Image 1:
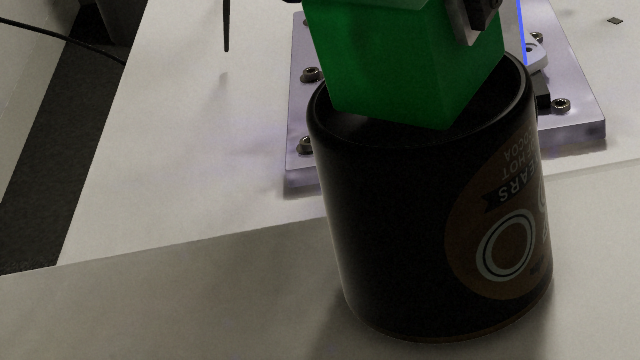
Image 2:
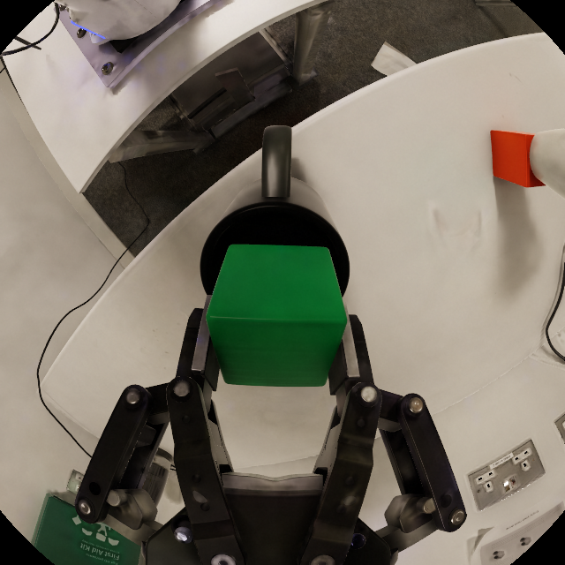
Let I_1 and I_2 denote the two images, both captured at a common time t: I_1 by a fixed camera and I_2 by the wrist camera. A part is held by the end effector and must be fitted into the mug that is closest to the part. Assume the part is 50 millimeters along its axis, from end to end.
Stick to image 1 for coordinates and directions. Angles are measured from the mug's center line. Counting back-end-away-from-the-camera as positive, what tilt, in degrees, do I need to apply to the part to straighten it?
6.2 degrees
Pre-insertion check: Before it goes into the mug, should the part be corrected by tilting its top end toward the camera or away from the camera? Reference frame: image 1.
Its top end should be tilted 6.2° away from the camera.
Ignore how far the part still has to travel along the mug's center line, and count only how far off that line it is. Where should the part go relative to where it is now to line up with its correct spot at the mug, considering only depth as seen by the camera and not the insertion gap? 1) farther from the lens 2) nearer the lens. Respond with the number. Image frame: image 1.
1
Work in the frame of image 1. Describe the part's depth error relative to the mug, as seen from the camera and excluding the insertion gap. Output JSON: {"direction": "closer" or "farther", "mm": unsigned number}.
{"direction": "closer", "mm": 1}
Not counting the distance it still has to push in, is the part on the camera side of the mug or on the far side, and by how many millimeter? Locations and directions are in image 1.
On the camera side, 1 mm.
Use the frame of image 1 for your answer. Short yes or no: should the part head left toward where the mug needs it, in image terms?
Yes
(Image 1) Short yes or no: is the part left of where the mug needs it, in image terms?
No
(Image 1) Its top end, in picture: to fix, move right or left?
right
